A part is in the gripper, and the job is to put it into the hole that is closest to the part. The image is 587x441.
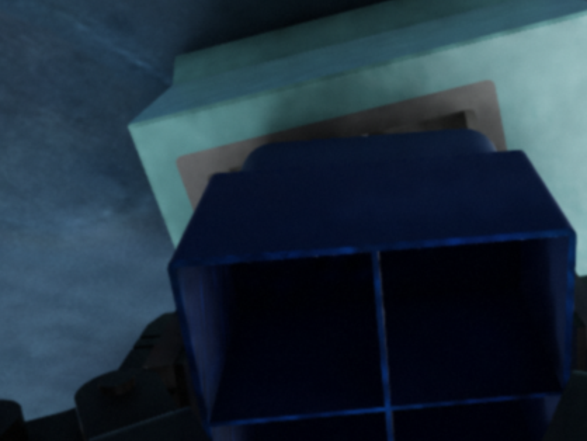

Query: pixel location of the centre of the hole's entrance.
x=373, y=262
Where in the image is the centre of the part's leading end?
x=377, y=251
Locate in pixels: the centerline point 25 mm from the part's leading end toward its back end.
x=380, y=304
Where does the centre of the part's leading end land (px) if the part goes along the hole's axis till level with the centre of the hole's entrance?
x=376, y=244
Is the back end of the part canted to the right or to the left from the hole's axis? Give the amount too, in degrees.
1° left
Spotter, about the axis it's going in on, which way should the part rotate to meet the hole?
Counterclockwise
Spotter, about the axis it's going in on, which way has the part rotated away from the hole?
Clockwise
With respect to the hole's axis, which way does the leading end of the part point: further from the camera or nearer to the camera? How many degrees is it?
3° nearer
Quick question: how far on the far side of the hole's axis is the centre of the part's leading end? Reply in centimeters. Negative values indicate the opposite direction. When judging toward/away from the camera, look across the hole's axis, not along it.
-0.50
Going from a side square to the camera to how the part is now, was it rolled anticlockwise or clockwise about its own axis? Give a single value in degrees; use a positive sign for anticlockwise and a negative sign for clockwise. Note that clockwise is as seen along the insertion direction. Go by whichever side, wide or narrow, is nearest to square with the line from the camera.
1
